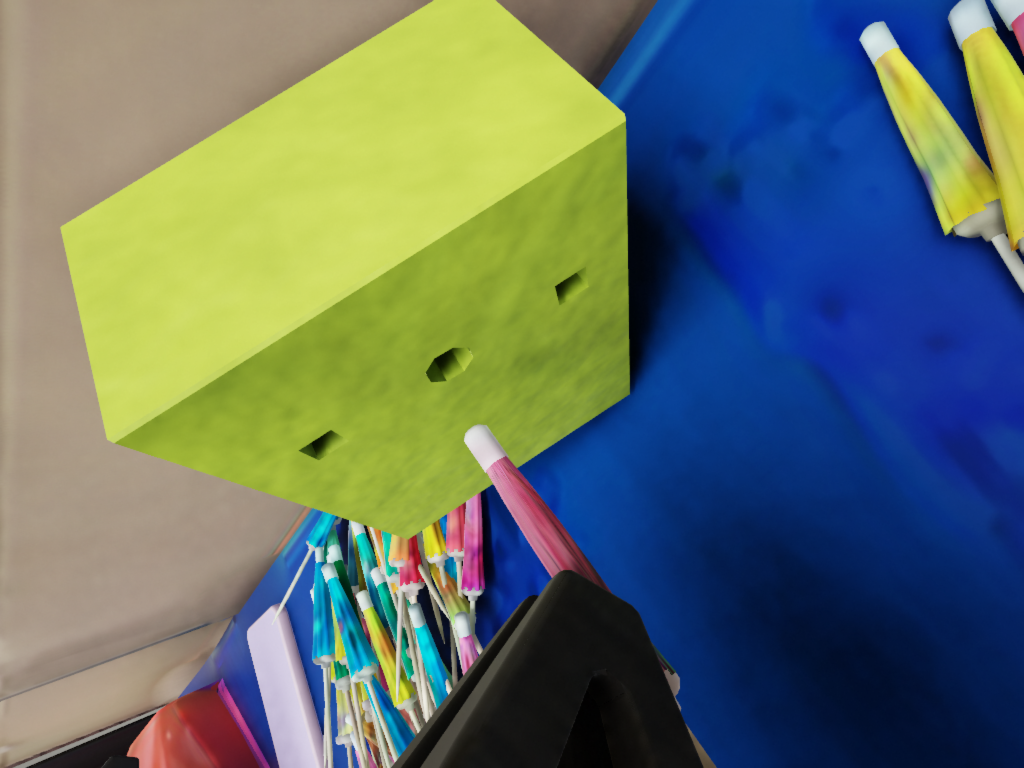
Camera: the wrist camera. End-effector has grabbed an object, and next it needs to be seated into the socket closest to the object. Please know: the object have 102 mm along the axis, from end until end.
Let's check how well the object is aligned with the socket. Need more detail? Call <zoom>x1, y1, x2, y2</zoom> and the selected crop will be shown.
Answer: <zoom>340, 300, 640, 600</zoom>
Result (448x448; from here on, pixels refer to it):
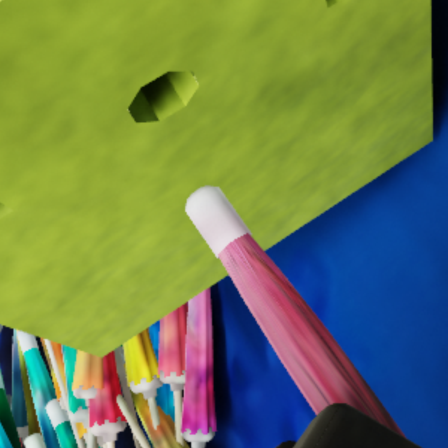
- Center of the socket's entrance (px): (164, 97)
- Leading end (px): (197, 193)
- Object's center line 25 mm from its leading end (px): (316, 363)
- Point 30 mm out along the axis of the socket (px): (292, 302)
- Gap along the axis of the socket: 10.2 mm
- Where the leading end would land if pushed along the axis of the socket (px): (161, 132)
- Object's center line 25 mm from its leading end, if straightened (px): (304, 368)
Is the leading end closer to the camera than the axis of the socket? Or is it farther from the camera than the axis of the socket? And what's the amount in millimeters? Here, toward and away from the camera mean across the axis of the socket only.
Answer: Farther, 7.2 mm
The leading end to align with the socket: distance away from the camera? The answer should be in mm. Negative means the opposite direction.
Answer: -7.2
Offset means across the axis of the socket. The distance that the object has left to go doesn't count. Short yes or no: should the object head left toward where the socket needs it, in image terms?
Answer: No
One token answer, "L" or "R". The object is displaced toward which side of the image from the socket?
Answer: L
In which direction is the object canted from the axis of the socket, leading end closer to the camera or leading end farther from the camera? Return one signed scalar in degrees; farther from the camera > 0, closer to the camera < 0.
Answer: -5
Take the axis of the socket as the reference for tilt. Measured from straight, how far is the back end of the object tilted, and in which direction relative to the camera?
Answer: 5°, away from the camera
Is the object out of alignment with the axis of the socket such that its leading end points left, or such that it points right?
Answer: Left
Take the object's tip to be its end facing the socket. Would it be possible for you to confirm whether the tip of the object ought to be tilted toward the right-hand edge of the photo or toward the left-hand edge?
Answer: It ought to be tilted toward the right-hand edge.
